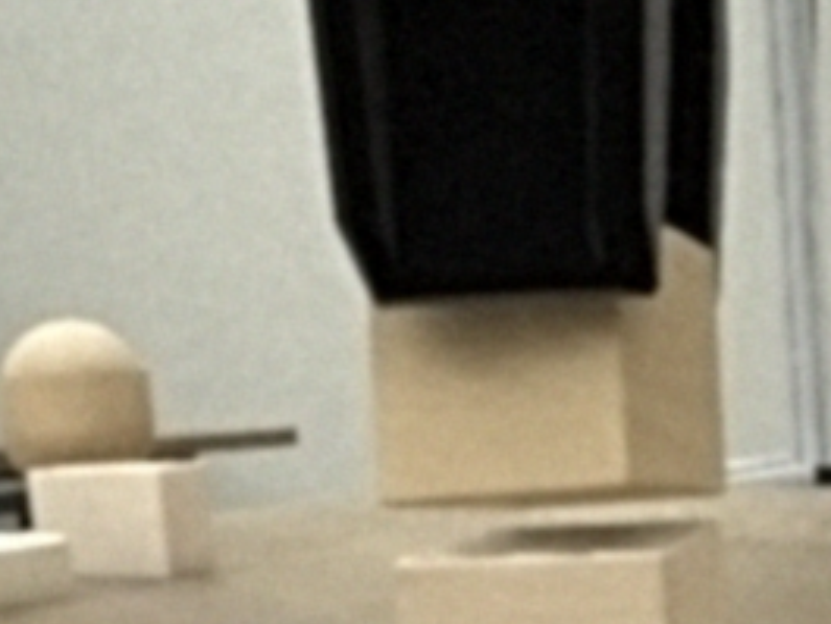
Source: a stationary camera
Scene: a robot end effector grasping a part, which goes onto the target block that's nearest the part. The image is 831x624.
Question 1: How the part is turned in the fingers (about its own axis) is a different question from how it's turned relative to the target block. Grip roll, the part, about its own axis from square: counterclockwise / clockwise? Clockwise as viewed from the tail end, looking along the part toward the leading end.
clockwise
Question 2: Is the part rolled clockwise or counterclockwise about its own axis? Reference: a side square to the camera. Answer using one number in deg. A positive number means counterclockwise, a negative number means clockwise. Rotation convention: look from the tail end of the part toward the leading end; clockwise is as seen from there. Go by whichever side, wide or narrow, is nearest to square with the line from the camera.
-27
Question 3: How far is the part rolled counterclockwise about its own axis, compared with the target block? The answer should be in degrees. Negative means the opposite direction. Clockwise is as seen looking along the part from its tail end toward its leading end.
-8
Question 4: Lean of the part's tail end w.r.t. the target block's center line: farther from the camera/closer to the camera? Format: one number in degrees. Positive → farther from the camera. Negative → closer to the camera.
+7
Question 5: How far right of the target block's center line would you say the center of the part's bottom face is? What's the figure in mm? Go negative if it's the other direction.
-0.3
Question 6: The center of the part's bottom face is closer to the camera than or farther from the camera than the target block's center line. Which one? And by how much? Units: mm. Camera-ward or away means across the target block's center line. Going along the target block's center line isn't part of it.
Unclear from this view: somewhere between 7.0 mm closer and 6.0 mm farther. A closer look or another angle would help.
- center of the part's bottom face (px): (562, 501)
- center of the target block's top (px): (568, 537)
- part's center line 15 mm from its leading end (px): (555, 362)
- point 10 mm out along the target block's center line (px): (561, 445)
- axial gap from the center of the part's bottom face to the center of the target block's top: 4.0 mm
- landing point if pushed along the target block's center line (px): (565, 538)
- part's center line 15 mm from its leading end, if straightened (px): (551, 361)
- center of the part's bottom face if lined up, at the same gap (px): (565, 501)
